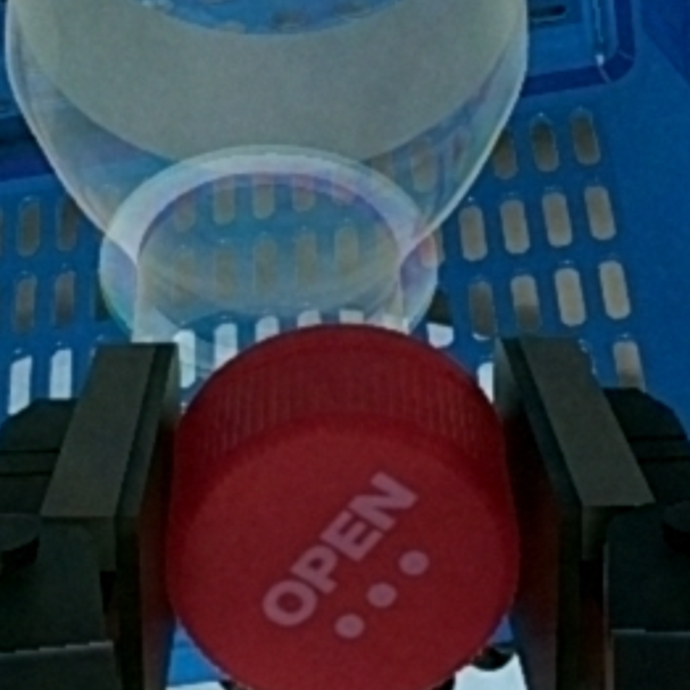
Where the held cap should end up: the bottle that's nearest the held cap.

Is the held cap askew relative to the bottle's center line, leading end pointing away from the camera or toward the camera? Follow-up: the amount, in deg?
20° away
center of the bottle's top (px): (269, 278)
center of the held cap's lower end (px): (339, 470)
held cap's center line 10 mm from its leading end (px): (342, 538)
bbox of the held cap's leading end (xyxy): [170, 321, 507, 608]
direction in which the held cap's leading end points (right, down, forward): [-0.05, -0.39, 0.92]
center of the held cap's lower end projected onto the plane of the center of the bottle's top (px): (332, 276)
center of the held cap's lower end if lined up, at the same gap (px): (269, 473)
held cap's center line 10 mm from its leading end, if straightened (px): (343, 569)
